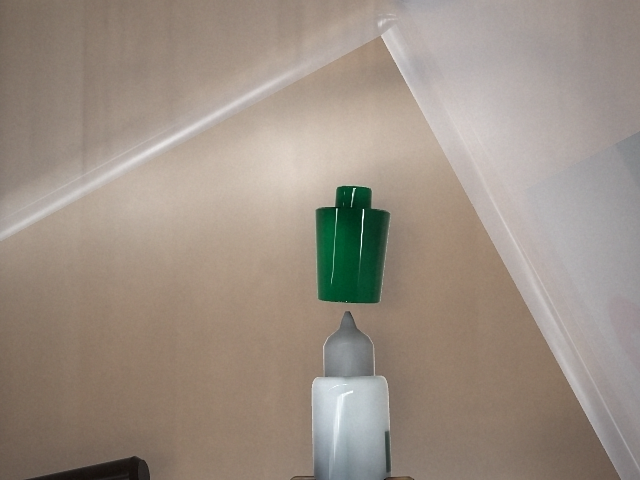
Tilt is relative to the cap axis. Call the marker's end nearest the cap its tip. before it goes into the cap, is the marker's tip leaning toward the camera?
no

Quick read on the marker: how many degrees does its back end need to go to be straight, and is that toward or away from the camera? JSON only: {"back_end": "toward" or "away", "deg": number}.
{"back_end": "away", "deg": 9}

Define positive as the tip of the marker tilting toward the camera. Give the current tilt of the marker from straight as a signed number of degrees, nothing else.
-9

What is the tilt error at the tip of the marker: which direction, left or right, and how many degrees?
Left, 5°

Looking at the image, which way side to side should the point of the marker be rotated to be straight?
Right
